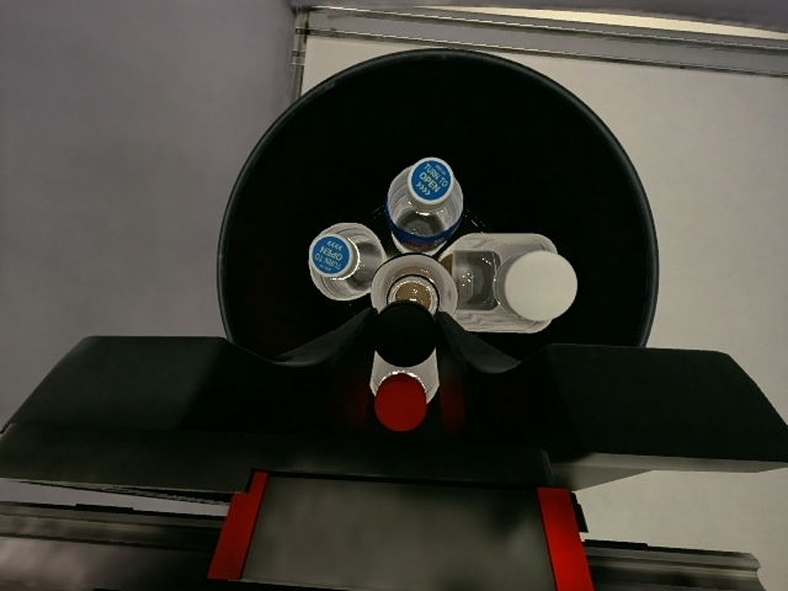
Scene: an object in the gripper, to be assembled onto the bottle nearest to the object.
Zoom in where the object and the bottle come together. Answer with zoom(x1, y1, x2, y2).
zoom(310, 220, 480, 390)
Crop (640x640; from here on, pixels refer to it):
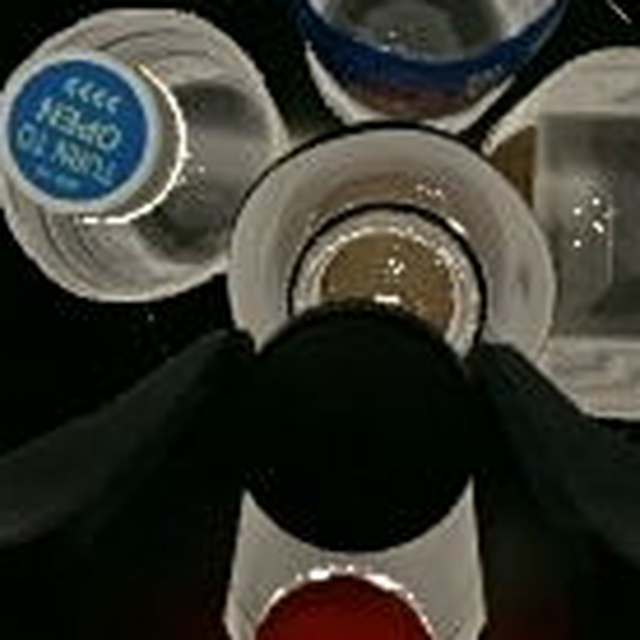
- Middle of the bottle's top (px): [385, 308]
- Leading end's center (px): [357, 414]
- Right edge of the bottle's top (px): [473, 308]
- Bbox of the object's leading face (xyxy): [239, 297, 475, 529]
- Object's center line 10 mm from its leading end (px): [354, 432]
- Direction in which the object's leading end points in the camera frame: [0.07, -0.09, 0.99]

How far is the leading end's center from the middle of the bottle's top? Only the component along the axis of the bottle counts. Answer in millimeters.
Hard to tell from nearly end-on: about 6 to 23 mm. A look from the side would settle it.
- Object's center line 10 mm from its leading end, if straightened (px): [354, 430]
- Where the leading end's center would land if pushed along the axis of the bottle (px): [361, 391]

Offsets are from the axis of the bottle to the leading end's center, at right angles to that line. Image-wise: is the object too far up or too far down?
Too far down

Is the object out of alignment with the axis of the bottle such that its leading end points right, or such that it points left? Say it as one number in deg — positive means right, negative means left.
0

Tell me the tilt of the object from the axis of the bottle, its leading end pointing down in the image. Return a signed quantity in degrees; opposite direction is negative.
-2
